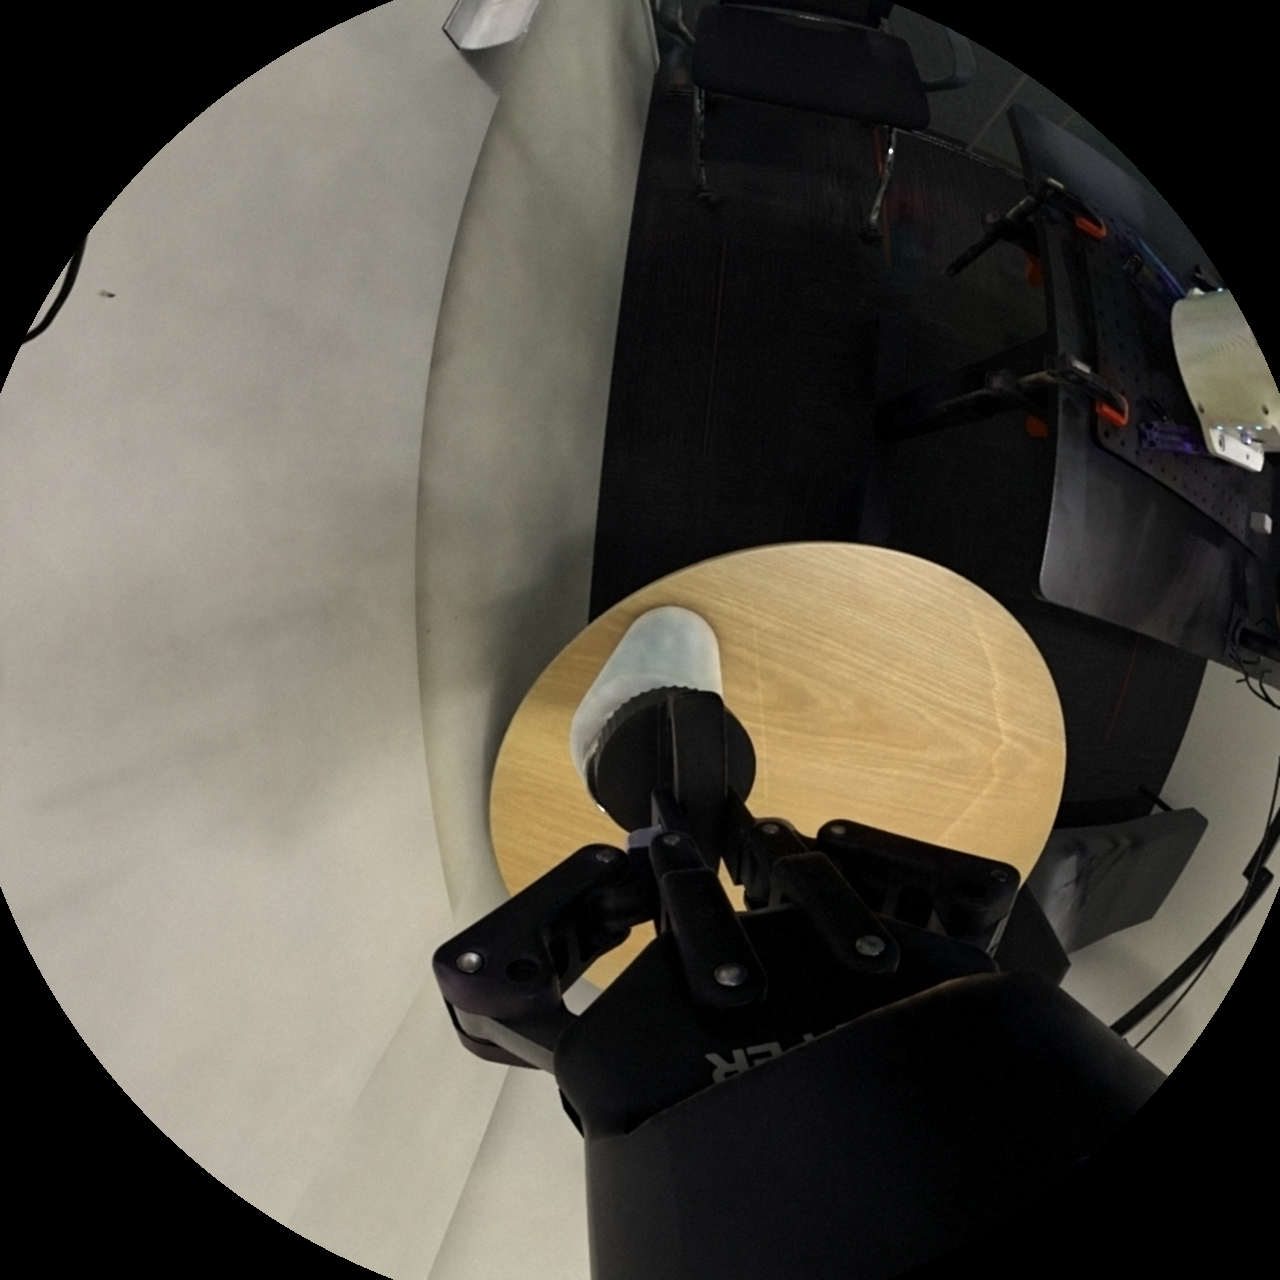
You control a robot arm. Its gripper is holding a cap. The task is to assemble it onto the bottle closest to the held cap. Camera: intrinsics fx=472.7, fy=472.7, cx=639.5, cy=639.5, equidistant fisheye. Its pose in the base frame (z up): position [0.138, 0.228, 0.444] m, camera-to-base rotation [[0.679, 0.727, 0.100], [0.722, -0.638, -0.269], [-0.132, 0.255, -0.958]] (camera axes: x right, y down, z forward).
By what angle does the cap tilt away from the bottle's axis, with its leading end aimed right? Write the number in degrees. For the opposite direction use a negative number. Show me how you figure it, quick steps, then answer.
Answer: Leading end at (670,757)
50 mm back along its center line: (692,812)
If it were straight, that would be at (660,822)
The difference has a component of 29.2 px right
At about 2.76 px/mm, that's 29.2 / 2.76 = 10.6 mm
Its rear end leans asin(10.6 / 50) = 12° that way, so its leading end points left
Answer: -12
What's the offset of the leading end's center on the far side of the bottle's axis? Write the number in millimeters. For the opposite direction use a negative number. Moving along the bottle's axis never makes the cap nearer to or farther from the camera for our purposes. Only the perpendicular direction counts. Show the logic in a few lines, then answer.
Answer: Leading end at (670,757), bottle at (638,782)
Gap along the axis ≈ 11.3 mm
Pushed straight on, it lands at (672,746)
Its miss has a component of 42.4 px to the near side
Scale that way ≈ 1.75 px/mm
Offset = 42.4 / 1.75 = 24.2 mm
Answer: -24.2
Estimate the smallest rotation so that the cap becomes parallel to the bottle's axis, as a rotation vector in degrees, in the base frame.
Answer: [13, -5, 0]
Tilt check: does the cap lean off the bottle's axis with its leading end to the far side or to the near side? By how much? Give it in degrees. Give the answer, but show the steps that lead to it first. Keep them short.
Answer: Leading end at (670,757)
50 mm back along its center line: (692,812)
If it were straight, that would be at (660,822)
The difference has a component of 13.5 px to the near side
At about 2.2 px/mm, that's 13.5 / 2.2 = 6.1 mm
Its rear end leans asin(6.1 / 50) = 7° that way, so its leading end points to the far side
Answer: 7° to the far side
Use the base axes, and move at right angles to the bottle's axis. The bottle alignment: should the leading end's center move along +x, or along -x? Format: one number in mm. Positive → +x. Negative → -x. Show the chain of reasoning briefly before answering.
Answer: Move right ≈ -12.7 mm, along [0.80, 0.61, 0.00]
Move to the far side ≈ 24.2 mm, along [0.61, -0.80, 0.00]
x: -12.7 × 0.8 + 24.2 × 0.61 = 4.6 mm
Answer: 4.6
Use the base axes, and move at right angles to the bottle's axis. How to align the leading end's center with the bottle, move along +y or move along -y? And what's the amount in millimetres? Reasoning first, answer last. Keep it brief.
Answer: Move right ≈ -12.7 mm, along [0.80, 0.61, 0.00]
Move to the far side ≈ 24.2 mm, along [0.61, -0.80, 0.00]
y: -12.7 × 0.61 + 24.2 × -0.8 = -27.1 mm
Answer: 27.1 mm -y
